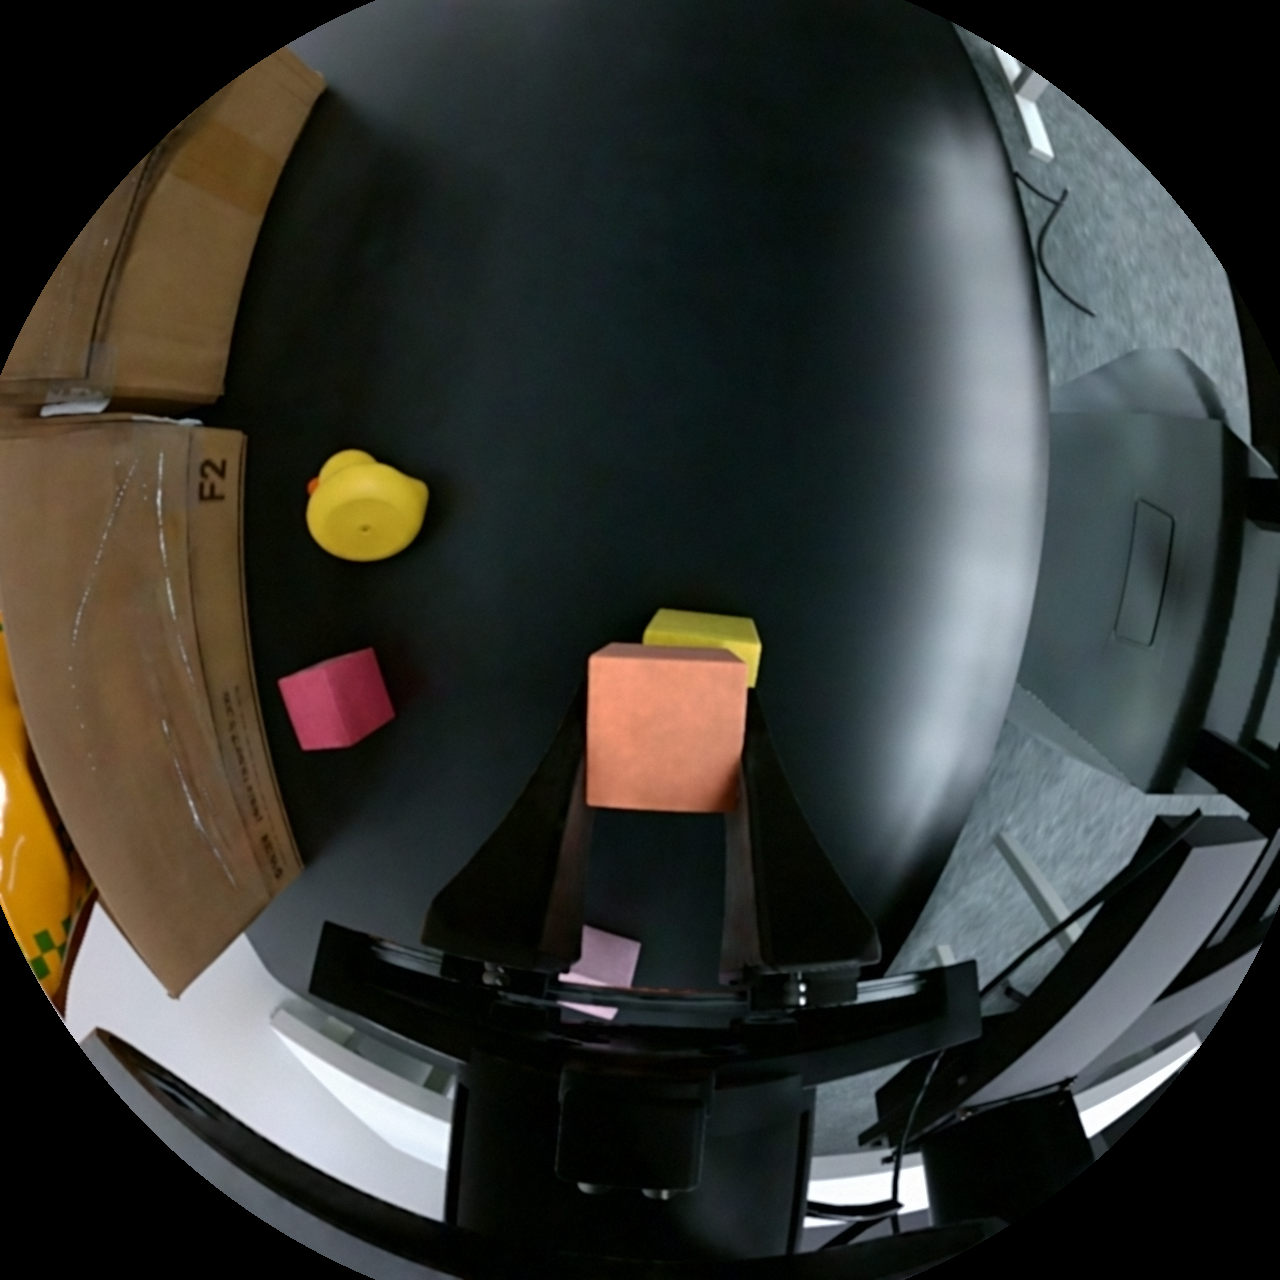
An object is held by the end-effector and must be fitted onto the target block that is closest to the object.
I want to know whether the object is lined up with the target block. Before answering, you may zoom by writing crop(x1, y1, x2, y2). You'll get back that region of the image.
crop(550, 570, 840, 860)
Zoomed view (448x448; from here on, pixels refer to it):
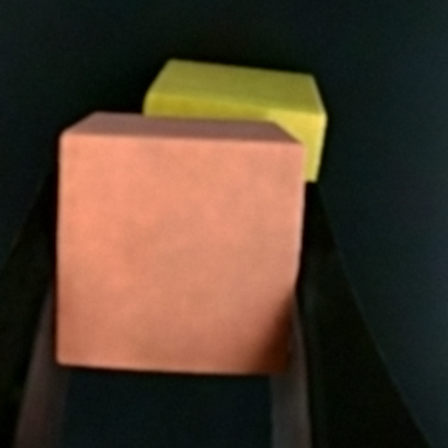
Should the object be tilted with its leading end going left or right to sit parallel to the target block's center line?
Right
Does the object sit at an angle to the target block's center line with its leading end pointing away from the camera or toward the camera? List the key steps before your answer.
If it were straight, the object would be seen about 23° from end-on
It's seen about 12° from end-on
Its tail end leans 23 - 12 = 11° toward the camera, so its leading end points away from the camera
Answer: Away
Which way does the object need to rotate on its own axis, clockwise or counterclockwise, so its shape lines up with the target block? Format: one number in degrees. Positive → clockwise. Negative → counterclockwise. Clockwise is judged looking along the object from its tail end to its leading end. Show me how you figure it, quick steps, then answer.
Across its leading end, its midline runs from (89, 204) to (272, 213)
Matched to the target block, that would run from (89, 198) to (271, 219)
So it's rolled about 4° counterclockwise
Answer: 4
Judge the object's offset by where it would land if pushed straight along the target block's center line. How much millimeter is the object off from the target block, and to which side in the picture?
7.2 mm to the left
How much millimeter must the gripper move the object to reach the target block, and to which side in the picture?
7.2 mm to the right
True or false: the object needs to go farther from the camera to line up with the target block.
False
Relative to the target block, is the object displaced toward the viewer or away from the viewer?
Away from the viewer
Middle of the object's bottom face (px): (180, 209)
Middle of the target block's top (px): (223, 188)
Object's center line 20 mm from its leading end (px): (179, 235)
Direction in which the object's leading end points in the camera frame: [0.06, -0.08, 1.00]
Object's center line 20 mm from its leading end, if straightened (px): (166, 255)
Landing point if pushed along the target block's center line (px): (184, 197)
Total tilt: 12 degrees
